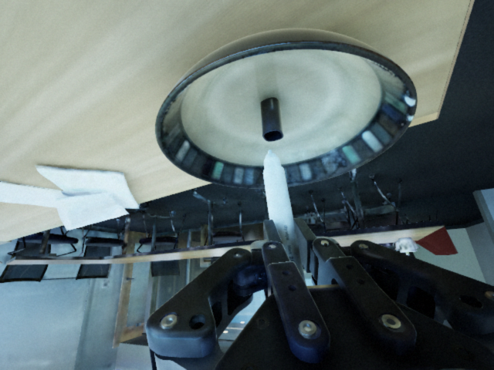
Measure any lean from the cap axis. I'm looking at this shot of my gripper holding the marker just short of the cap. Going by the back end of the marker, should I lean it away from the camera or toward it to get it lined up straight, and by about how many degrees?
Away from the camera, 12°

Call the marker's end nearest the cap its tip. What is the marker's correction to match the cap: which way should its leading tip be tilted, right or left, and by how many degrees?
Right, 3 degrees

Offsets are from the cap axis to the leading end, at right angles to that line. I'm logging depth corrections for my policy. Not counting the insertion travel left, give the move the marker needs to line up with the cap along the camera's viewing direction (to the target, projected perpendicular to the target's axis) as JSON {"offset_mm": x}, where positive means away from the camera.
{"offset_mm": -10.8}

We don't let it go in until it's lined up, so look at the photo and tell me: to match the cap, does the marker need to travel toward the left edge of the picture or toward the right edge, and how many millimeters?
Toward the right edge, 4.1 mm

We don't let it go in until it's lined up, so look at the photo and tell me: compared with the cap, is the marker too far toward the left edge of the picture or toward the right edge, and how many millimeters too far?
Toward the left edge, 4.1 mm

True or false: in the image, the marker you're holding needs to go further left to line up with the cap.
False
